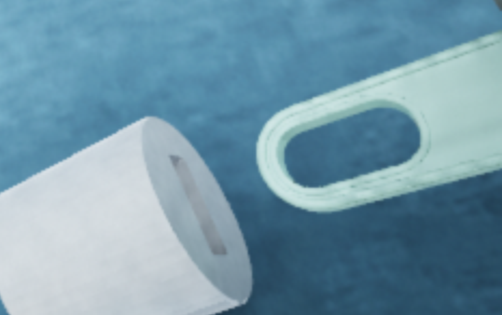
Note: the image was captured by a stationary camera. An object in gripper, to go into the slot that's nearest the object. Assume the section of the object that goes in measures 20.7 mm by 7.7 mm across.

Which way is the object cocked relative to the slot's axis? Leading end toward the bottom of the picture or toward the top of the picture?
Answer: Up
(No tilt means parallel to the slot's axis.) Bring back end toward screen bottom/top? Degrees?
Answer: Toward screen top, 7°
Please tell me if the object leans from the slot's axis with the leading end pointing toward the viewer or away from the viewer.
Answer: Toward
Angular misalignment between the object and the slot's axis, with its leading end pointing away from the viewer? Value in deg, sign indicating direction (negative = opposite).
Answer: -3
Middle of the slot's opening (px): [197, 203]
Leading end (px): [263, 173]
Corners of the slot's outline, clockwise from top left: [167, 153], [184, 158], [228, 255], [212, 254]
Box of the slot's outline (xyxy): [167, 153, 228, 255]
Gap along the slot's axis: 15 mm
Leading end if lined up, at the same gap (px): [264, 174]
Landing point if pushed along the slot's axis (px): [196, 202]
